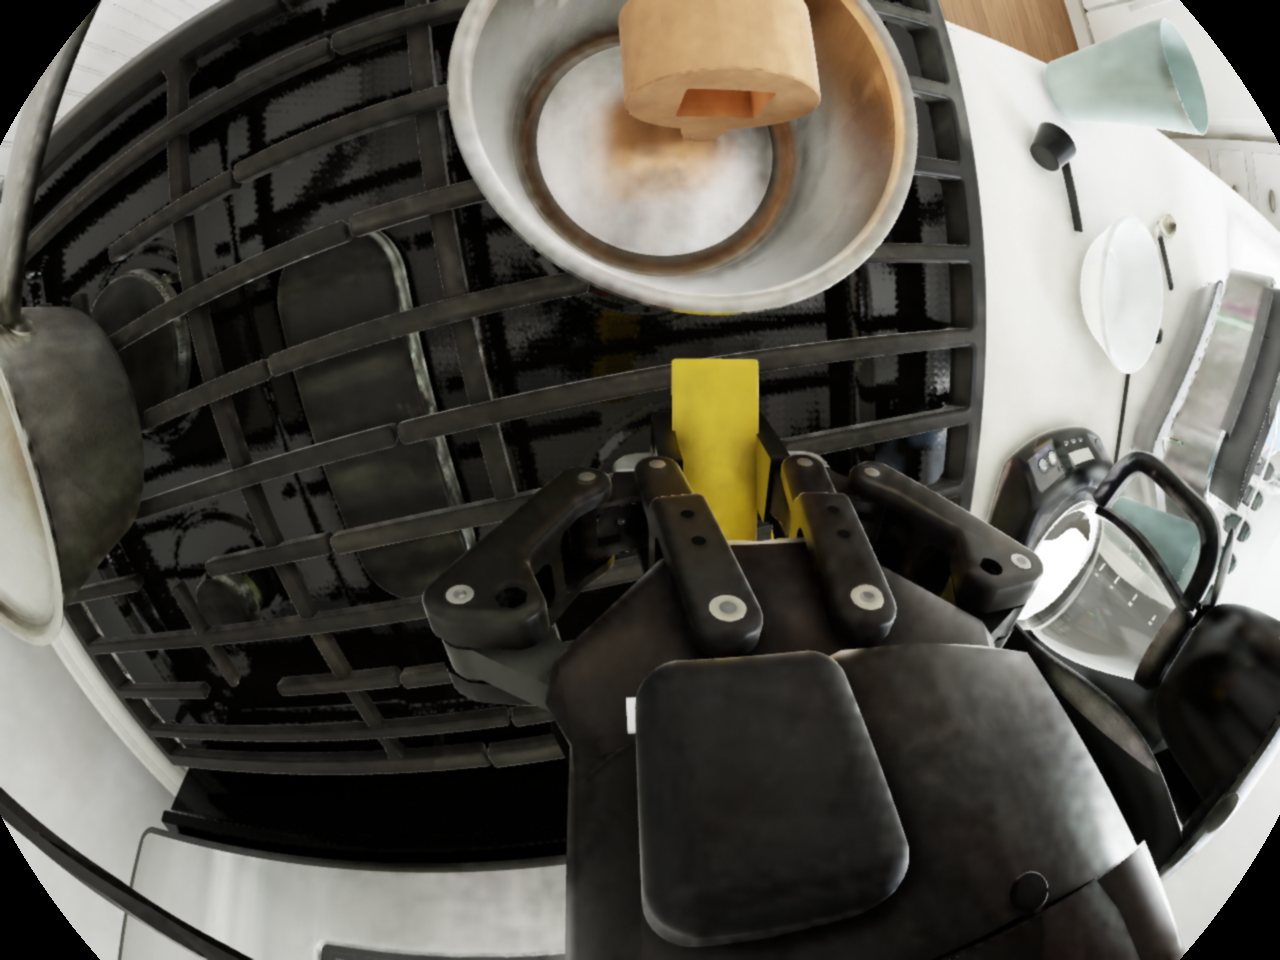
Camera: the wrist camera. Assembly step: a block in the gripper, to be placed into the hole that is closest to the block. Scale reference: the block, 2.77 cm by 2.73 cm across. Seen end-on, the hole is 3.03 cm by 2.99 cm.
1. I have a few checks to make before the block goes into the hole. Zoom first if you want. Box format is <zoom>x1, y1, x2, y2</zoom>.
<zoom>280, 0, 1000, 720</zoom>
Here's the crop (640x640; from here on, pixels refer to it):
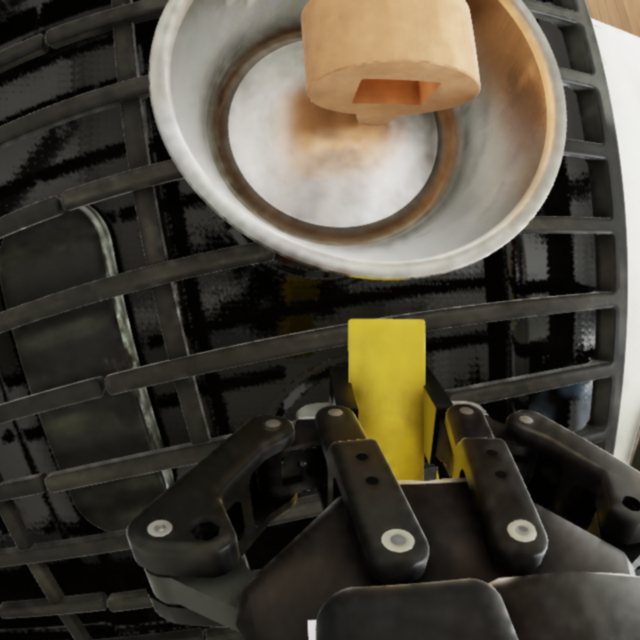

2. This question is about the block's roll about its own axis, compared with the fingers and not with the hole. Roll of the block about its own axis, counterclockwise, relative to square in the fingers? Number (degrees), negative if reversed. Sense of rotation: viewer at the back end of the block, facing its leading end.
6

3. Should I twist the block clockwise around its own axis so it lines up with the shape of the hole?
yes

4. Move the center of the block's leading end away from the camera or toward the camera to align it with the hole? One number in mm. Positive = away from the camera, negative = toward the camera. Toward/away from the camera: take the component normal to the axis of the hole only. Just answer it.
13.1

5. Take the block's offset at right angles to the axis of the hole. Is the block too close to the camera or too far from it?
Too close

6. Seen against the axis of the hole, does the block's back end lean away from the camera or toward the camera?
toward

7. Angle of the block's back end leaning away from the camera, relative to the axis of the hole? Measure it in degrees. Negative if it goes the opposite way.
-17

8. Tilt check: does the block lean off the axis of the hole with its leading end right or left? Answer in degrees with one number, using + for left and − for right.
-1

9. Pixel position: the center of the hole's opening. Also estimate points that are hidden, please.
(393, 92)

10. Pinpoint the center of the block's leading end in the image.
(384, 323)

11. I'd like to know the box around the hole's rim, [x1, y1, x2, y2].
[351, 78, 441, 105]

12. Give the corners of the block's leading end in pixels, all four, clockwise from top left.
(348, 318), (425, 319), (414, 327), (348, 327)

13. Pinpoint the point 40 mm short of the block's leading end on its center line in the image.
(384, 428)

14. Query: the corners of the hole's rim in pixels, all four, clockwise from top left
(361, 78), (441, 82), (420, 105), (351, 103)

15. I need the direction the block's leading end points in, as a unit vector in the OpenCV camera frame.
[-0.01, -0.99, -0.11]

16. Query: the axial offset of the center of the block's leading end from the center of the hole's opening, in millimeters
93.7 mm

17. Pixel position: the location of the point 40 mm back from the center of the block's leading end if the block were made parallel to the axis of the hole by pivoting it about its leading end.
(386, 420)

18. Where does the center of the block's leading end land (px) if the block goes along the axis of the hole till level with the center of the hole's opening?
(369, 82)
